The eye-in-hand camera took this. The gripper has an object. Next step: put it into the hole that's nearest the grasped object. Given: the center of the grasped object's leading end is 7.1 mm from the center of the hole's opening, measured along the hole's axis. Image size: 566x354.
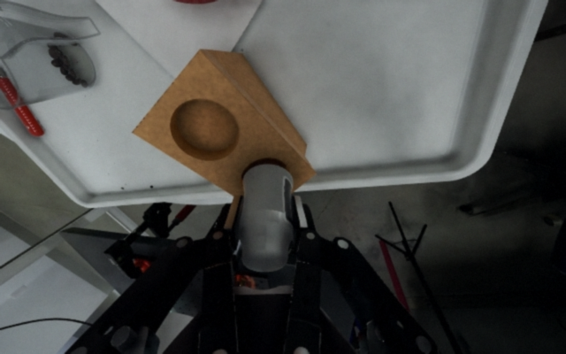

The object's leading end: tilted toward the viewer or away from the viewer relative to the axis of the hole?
toward

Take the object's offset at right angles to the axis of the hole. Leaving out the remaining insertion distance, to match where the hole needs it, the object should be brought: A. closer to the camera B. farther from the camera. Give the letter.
B

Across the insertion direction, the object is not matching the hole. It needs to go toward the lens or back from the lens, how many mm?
Back from the lens, 2 mm.

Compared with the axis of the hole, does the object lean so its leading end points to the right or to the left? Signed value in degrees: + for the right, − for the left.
13

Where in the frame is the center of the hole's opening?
[266, 180]

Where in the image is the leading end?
[268, 182]

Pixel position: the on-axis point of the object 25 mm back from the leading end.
[267, 205]

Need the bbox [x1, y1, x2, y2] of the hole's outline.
[240, 157, 290, 199]

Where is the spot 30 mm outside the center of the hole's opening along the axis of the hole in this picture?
[272, 201]

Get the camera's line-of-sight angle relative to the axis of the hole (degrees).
36

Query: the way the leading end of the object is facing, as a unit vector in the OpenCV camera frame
[-0.03, -0.69, 0.72]

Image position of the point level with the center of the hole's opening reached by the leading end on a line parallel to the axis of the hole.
[267, 178]

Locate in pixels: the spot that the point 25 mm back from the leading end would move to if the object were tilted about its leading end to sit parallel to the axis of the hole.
[273, 201]
